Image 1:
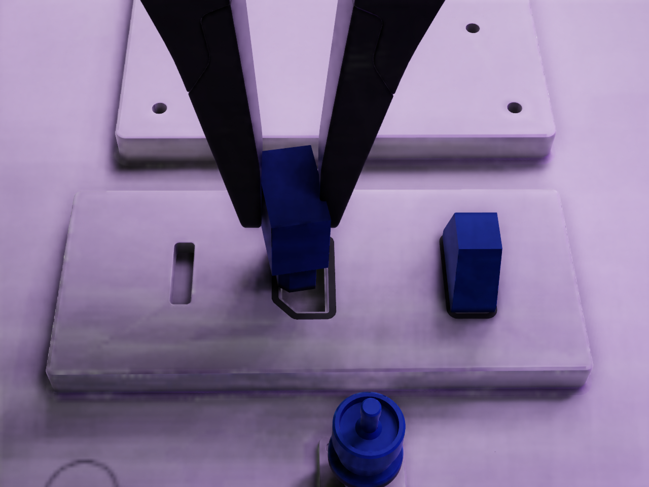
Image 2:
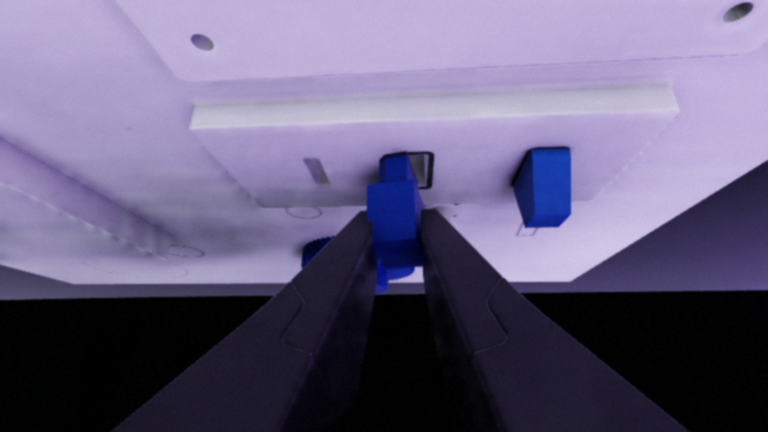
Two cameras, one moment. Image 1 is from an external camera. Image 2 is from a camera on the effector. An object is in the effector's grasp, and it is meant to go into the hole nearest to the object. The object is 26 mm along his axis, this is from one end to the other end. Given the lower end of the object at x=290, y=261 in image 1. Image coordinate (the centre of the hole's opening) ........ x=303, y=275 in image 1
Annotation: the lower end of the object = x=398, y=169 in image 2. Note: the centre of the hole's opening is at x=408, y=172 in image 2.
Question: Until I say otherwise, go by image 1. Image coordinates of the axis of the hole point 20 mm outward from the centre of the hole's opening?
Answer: x=303, y=222
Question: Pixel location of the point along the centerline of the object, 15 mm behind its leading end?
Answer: x=291, y=219
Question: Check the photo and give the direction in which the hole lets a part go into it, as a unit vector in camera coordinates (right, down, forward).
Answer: [-0.02, 0.58, 0.81]
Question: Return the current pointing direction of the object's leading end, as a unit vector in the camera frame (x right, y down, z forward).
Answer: [-0.03, 0.62, 0.78]
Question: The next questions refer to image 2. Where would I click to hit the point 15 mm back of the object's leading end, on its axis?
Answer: x=399, y=216
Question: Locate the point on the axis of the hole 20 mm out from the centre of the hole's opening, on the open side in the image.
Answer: x=409, y=236
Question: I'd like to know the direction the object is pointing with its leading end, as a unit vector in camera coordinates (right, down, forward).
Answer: [0.00, -0.90, 0.43]
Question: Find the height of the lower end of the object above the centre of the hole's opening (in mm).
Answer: 0.7
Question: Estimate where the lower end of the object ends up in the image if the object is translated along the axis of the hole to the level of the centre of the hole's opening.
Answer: x=398, y=167
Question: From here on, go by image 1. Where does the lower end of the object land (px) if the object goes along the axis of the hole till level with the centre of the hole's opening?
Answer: x=291, y=263
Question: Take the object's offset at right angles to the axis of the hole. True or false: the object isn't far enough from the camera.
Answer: False
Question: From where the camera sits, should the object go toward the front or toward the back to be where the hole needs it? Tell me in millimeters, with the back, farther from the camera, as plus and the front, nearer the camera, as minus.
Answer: -3.2 mm
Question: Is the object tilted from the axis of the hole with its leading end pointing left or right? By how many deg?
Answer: 1° left
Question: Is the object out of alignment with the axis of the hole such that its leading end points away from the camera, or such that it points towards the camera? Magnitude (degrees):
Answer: 3° towards
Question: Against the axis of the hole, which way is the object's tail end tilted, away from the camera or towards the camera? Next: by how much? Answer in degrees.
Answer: 3° away
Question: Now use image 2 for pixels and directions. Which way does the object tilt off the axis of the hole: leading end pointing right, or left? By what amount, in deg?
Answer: 1° left
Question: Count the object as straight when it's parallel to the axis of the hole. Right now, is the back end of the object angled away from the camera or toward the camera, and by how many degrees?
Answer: Toward the camera, 3 degrees
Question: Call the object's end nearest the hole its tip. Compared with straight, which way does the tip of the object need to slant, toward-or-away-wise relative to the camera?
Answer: Toward the camera
